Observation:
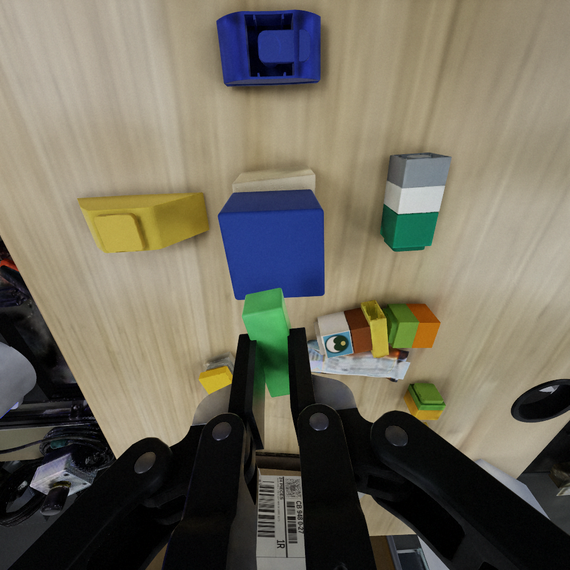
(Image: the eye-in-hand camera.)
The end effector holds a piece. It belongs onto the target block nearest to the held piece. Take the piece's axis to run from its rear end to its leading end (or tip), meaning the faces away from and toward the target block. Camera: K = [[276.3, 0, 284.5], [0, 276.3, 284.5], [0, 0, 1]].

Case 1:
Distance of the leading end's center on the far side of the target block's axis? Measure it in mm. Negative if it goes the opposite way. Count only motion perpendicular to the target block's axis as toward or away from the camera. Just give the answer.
21.6
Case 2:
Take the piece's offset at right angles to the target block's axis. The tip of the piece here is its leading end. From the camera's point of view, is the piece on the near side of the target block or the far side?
The far side.
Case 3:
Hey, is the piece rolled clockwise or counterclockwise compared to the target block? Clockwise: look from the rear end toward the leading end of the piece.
counterclockwise
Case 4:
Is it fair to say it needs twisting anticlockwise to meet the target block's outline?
No
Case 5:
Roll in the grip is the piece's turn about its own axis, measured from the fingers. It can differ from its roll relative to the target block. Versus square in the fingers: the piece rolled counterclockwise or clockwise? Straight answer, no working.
counterclockwise
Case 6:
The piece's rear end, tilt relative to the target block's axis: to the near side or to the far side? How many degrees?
0.2° to the near side
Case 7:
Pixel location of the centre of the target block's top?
[275, 259]
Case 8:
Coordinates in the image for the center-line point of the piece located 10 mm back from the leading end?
[276, 349]
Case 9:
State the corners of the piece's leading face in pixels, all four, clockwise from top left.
[244, 293], [281, 286], [302, 367], [271, 373]
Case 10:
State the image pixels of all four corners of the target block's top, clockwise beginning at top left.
[216, 215], [323, 204], [325, 296], [235, 305]
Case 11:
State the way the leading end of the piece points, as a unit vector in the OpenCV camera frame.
[-0.04, -0.51, 0.86]
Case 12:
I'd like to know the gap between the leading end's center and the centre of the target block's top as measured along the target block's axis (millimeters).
34.4
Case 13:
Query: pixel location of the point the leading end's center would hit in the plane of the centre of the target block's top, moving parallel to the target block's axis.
[275, 294]
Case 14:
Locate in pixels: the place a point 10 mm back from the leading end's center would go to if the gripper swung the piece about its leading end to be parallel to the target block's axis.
[276, 349]
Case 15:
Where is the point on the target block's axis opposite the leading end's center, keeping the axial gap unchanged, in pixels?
[276, 294]
